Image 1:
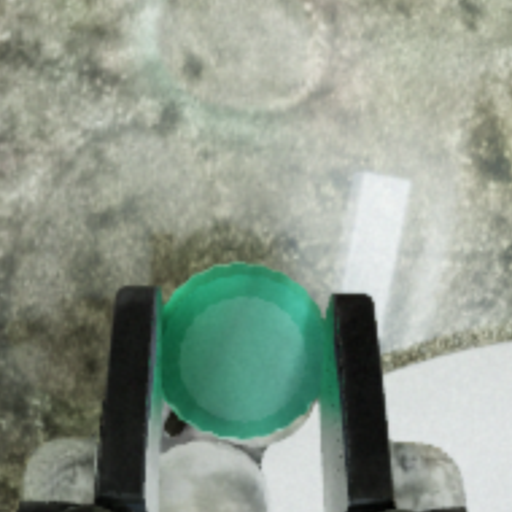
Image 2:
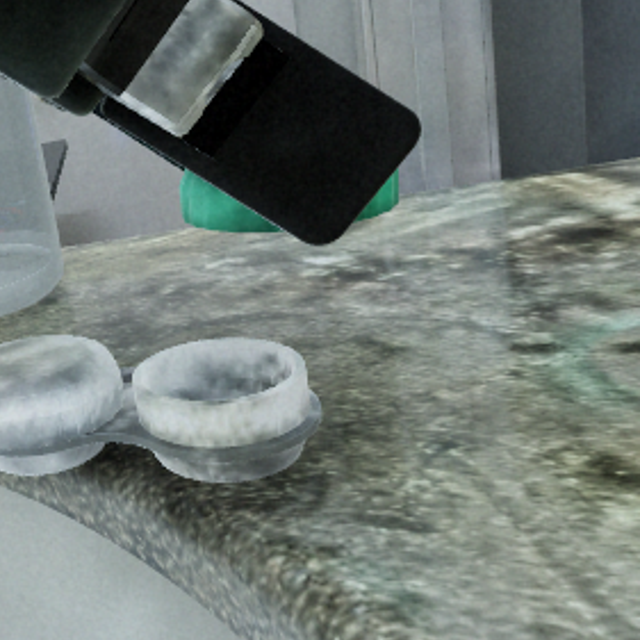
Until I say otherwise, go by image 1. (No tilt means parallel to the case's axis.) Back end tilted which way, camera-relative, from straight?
Toward the camera.

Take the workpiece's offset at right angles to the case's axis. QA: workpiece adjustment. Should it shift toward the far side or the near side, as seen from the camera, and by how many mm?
Far side, 16.4 mm

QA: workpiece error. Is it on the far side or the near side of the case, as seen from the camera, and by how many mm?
Near side, 16.4 mm

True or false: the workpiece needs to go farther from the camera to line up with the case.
True

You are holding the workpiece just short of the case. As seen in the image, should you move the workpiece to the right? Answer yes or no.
Yes

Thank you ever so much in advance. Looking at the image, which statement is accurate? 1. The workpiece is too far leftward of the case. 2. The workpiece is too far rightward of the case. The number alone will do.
1

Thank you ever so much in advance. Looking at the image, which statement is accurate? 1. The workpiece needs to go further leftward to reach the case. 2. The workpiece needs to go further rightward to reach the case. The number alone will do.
2
